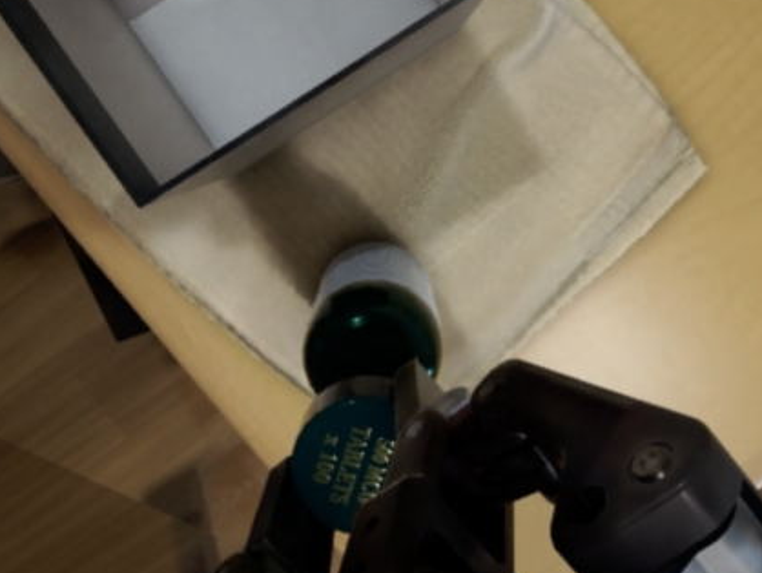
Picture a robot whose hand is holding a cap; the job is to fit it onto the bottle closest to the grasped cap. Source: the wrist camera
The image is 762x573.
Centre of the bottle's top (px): (372, 382)
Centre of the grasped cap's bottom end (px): (368, 441)
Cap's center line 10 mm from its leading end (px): (367, 461)
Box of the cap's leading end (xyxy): [297, 374, 439, 506]
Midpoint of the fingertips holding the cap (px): (365, 436)
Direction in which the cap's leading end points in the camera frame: [-0.05, -0.17, 0.98]
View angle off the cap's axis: 29°
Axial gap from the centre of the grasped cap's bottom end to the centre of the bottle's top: 21.7 mm
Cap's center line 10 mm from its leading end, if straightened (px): (368, 460)
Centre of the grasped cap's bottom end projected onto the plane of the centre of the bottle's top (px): (370, 407)
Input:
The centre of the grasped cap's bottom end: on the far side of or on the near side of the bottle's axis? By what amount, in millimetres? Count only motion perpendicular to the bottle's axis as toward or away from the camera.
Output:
8.3 mm to the far side
